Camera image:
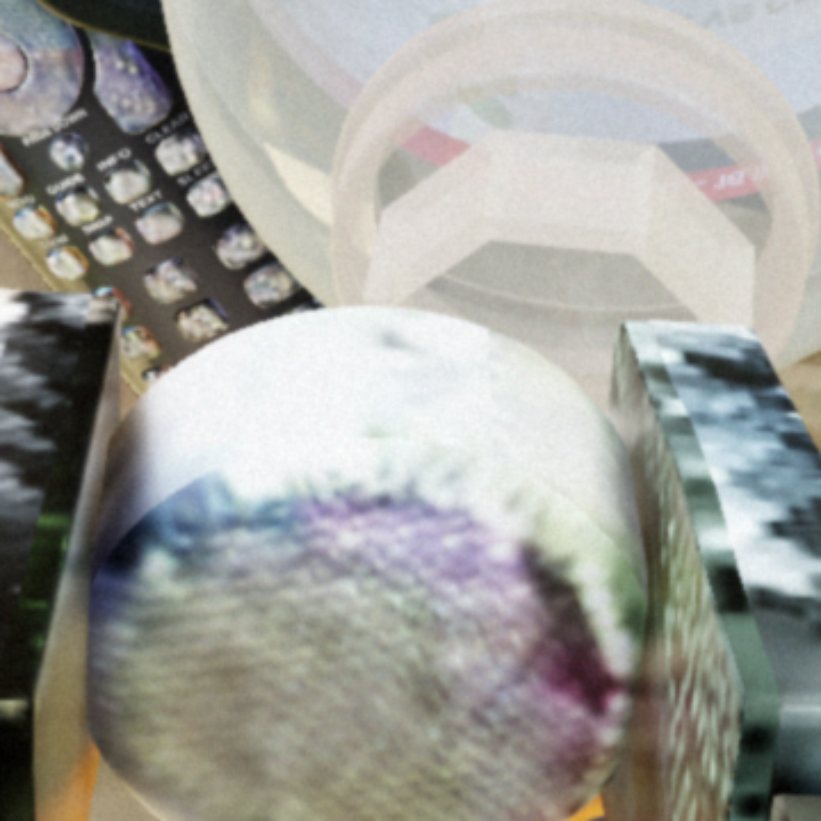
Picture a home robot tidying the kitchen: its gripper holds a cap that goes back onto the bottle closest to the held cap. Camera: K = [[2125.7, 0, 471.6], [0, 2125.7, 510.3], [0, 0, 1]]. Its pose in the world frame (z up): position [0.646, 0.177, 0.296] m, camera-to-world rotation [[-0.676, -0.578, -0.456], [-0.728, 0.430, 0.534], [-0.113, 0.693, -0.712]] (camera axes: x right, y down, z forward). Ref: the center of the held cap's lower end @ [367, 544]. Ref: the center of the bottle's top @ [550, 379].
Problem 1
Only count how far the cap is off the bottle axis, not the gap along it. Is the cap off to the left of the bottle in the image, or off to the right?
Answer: It's off to the left.
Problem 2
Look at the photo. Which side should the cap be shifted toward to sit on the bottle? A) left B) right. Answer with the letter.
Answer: B
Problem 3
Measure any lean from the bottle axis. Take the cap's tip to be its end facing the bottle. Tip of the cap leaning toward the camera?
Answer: No
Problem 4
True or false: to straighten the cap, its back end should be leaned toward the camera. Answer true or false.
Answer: false
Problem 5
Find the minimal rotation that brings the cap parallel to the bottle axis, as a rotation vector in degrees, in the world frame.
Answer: [-12, 0, 0]
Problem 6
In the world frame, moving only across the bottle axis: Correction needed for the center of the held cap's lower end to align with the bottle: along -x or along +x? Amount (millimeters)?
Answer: -x, 5.6 mm
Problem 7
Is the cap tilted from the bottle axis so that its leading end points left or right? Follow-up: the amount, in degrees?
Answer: left, 7.4°
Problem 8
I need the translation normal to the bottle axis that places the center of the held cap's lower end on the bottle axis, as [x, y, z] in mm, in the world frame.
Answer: [-5.6, -5.3, 0.0]
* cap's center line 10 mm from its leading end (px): [367, 680]
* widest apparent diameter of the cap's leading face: 559 px
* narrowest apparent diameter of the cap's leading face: 446 px
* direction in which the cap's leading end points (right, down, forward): [-0.04, -0.59, 0.81]
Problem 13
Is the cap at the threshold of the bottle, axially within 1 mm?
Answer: no
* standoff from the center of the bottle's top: 13.7 mm
